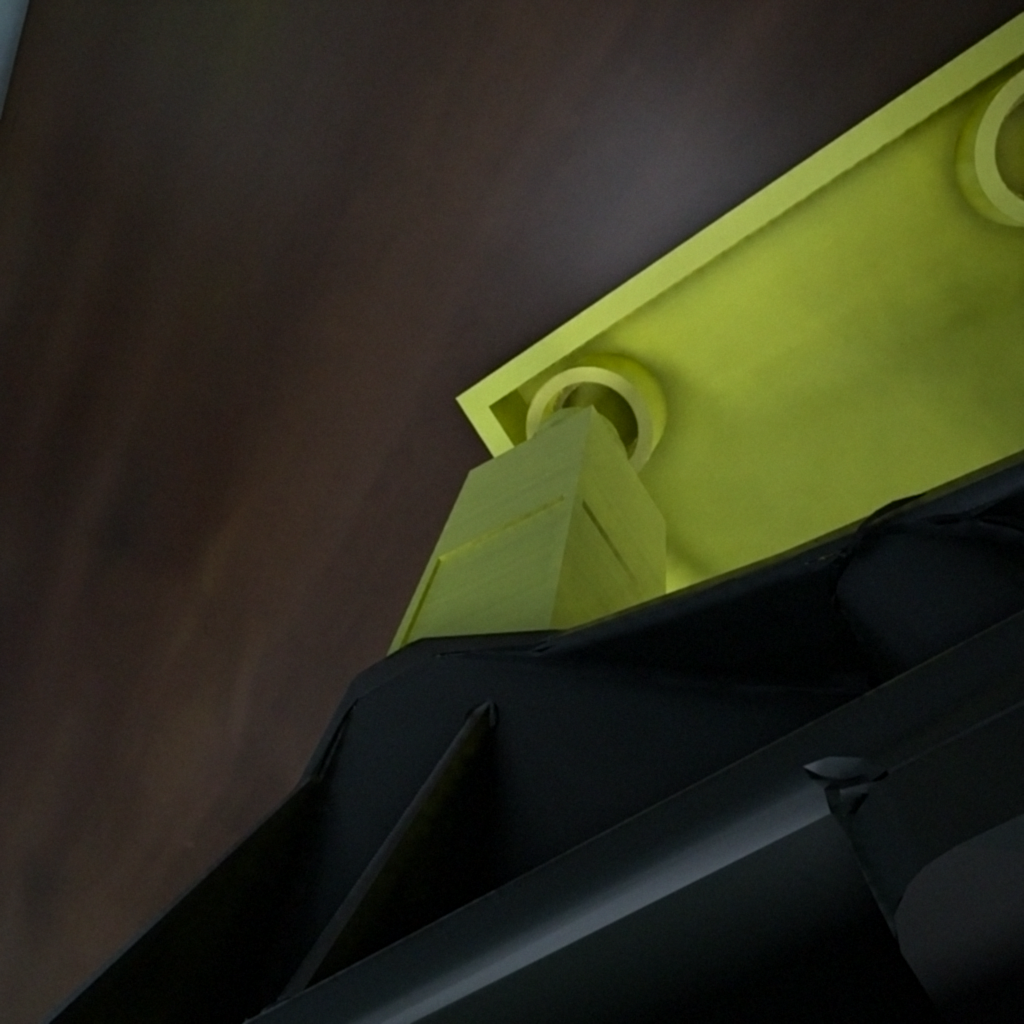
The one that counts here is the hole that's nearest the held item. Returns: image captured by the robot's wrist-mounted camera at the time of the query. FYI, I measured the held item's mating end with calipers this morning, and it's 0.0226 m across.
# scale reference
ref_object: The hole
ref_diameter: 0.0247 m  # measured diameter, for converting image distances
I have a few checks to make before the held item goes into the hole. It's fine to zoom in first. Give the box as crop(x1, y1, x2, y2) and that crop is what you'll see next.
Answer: crop(400, 330, 730, 660)
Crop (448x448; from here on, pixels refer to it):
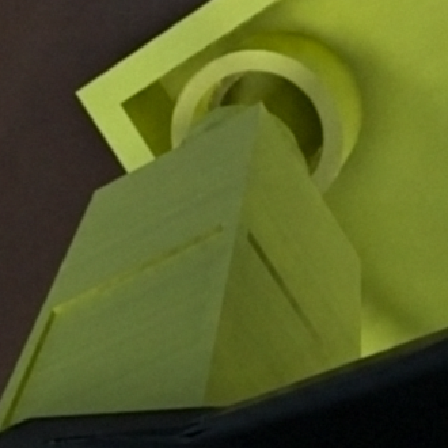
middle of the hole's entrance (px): [255, 138]
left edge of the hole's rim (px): [189, 133]
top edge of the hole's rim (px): [257, 69]
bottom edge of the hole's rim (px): [253, 204]
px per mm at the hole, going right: 5.4
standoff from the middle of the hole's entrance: 1.25 cm
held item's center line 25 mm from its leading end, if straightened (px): [203, 196]
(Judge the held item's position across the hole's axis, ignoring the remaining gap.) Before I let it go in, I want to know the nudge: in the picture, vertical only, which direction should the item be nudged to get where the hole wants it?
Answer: Up
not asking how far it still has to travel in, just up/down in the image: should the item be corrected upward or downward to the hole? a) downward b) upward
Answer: b
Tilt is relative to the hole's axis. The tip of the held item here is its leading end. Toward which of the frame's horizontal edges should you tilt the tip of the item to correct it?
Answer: Toward the bottom edge
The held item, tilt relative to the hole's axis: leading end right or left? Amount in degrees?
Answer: 8.2° left
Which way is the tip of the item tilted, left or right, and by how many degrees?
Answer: Left, 8.2 degrees
